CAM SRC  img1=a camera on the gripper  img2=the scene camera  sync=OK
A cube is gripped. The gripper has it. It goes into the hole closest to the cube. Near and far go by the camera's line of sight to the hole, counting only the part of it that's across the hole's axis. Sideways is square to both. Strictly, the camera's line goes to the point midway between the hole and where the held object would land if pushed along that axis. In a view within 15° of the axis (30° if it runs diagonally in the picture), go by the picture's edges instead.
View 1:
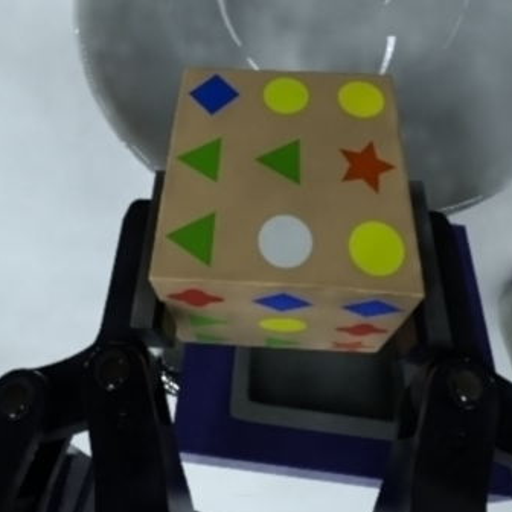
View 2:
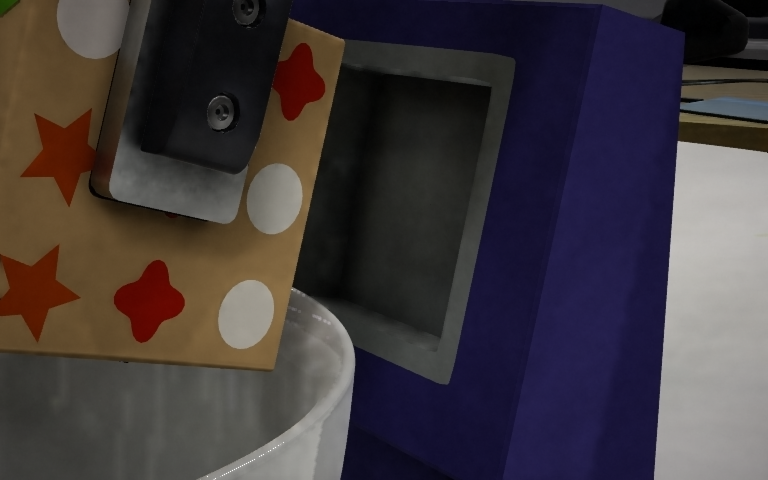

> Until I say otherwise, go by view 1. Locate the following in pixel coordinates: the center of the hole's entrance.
[326, 325]

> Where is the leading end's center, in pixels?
[279, 250]

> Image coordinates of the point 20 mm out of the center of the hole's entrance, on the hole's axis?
[339, 308]

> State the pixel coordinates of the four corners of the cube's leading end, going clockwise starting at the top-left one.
[201, 169], [360, 173], [378, 353], [181, 343]

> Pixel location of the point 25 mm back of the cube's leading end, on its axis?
[280, 216]

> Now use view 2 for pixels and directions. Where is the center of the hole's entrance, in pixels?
[381, 197]

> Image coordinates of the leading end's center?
[213, 185]

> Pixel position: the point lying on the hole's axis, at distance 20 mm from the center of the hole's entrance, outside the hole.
[309, 186]

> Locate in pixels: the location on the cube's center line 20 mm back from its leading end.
[117, 165]

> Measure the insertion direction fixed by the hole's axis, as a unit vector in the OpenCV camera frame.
[0.77, 0.09, 0.63]

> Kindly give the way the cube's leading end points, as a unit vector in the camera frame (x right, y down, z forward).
[0.67, 0.13, 0.73]

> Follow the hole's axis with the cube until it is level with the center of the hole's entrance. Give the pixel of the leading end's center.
[462, 221]

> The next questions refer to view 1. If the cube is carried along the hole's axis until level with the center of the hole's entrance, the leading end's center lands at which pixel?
[255, 314]

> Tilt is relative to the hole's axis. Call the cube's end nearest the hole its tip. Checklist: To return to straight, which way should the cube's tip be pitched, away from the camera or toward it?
The tip should be pitched 7° toward the camera.

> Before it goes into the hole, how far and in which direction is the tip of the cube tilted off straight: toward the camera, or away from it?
7° away from the camera

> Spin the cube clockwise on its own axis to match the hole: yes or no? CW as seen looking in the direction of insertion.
yes

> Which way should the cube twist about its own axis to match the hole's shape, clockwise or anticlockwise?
clockwise
